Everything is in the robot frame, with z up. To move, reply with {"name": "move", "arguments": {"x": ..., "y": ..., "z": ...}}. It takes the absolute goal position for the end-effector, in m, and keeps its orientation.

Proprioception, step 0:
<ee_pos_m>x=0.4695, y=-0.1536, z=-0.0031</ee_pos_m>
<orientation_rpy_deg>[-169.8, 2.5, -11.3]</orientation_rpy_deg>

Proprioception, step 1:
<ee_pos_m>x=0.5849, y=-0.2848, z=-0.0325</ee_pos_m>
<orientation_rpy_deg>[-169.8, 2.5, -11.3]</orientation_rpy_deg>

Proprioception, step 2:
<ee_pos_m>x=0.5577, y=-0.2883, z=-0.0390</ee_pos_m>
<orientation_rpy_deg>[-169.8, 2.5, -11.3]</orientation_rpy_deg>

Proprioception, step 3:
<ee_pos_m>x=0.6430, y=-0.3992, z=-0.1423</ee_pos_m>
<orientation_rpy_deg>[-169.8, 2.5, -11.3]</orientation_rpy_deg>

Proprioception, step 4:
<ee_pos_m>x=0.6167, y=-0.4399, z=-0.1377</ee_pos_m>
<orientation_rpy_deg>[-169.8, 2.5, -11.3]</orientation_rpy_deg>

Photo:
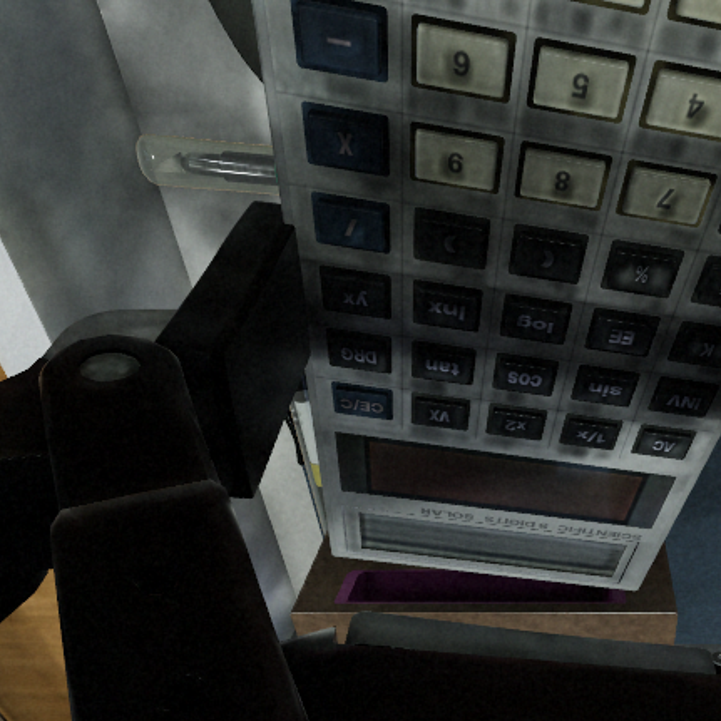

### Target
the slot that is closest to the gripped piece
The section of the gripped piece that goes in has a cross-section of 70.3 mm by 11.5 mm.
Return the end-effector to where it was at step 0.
{"name": "move", "arguments": {"x": 0.4695, "y": -0.1536, "z": -0.0031}}
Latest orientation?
[-169.8, 2.5, -11.3]
